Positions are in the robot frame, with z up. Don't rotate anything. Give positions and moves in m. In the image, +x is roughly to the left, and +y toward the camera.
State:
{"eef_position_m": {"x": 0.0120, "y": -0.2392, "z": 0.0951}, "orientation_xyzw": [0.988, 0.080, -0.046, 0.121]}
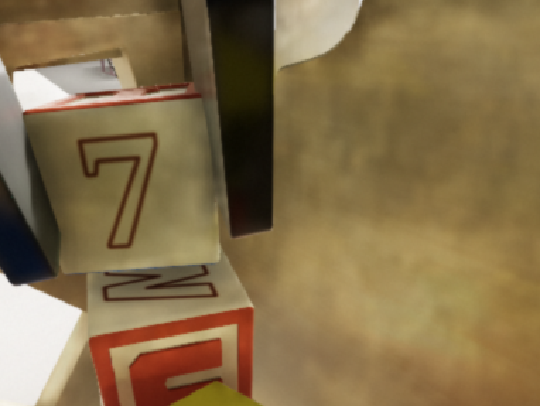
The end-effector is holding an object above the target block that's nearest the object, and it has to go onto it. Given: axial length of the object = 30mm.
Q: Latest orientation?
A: [0.988, 0.080, -0.046, 0.121]
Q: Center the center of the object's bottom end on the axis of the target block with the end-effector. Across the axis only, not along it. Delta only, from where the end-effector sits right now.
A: {"x": -0.0027, "y": 0.0094, "z": 0.0000}
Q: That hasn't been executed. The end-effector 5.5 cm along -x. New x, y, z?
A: {"x": -0.0430, "y": -0.2392, "z": 0.0951}
